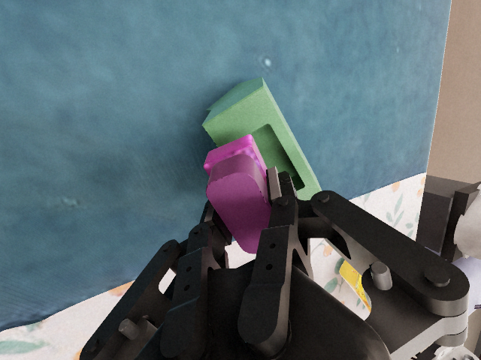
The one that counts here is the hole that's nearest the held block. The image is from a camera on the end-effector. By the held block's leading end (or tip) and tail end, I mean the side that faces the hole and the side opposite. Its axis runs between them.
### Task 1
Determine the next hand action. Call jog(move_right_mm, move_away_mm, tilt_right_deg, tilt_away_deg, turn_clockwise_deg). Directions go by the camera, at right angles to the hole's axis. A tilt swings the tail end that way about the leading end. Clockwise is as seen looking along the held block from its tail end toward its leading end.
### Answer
jog(16.6, 3.8, -1, 0, -7)
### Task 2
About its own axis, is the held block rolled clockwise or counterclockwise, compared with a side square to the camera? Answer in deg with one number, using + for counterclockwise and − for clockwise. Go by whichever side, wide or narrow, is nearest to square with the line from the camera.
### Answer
25.3
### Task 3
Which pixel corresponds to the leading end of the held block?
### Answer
x=248, y=180
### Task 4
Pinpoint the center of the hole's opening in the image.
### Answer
x=269, y=166
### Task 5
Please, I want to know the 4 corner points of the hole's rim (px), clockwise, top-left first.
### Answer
x=230, y=145, x=268, y=122, x=306, y=186, x=270, y=202
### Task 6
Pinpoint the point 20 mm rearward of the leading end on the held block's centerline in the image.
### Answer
x=248, y=196
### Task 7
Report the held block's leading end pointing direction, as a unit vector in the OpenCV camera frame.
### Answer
[0.04, -0.53, 0.85]
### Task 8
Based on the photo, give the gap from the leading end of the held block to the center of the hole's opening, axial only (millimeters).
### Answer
26.7 mm
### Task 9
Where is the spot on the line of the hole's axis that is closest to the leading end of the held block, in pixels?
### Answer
x=271, y=184
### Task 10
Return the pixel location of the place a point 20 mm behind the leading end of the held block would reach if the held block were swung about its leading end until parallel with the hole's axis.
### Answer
x=247, y=196
